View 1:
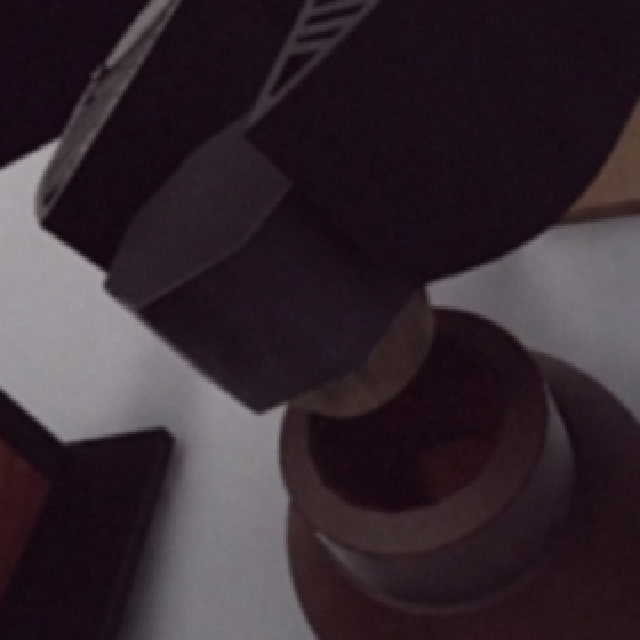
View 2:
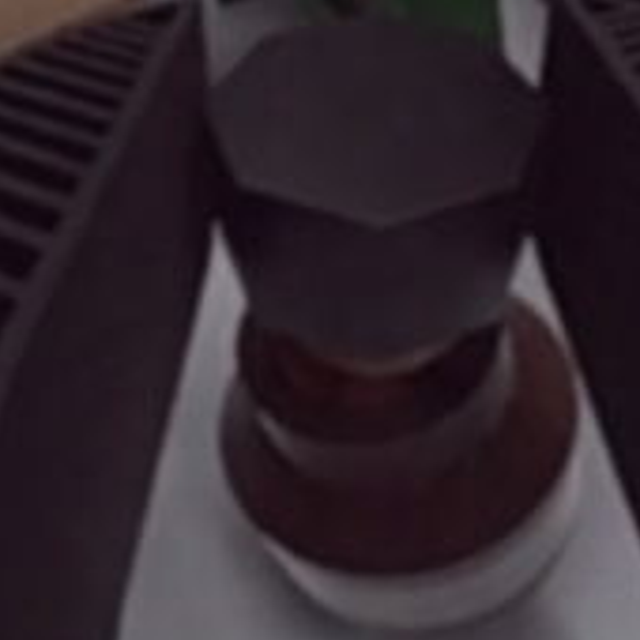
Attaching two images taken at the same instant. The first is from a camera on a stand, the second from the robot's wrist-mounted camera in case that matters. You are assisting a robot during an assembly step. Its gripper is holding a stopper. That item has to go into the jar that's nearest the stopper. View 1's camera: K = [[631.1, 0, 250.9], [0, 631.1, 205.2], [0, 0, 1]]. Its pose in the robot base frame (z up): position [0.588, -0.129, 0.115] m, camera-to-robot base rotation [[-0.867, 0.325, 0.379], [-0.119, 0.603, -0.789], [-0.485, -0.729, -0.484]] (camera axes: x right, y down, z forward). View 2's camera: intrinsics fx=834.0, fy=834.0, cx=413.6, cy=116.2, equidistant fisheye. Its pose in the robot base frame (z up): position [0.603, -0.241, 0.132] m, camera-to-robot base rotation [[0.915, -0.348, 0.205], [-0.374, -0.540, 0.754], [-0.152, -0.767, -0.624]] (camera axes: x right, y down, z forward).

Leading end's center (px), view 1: (365, 348)
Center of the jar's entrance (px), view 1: (399, 411)
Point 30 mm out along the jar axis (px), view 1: (288, 240)
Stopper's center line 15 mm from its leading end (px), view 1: (291, 271)
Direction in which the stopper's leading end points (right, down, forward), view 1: [0.63, 0.68, 0.38]
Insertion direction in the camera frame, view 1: [0.48, 0.73, 0.48]
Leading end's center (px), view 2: (375, 307)
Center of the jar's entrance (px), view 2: (365, 323)
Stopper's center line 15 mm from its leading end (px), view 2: (375, 212)
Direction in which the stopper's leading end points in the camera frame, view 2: [-0.03, 0.80, 0.60]
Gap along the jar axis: 0.75 cm
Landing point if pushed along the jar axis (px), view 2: (387, 345)
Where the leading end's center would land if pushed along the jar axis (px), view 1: (388, 384)

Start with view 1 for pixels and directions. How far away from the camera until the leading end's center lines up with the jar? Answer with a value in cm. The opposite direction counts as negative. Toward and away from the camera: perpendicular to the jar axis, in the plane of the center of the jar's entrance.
-0.44

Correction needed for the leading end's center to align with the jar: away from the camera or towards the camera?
Towards

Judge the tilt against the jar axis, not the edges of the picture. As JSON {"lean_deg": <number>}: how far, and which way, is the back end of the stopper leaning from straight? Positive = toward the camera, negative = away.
{"lean_deg": -6}

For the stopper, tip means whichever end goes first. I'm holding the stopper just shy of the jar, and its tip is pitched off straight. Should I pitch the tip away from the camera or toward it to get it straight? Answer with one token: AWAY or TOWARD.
AWAY

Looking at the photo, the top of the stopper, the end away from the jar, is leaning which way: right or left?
left

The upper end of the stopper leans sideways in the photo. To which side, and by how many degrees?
Left, 9°
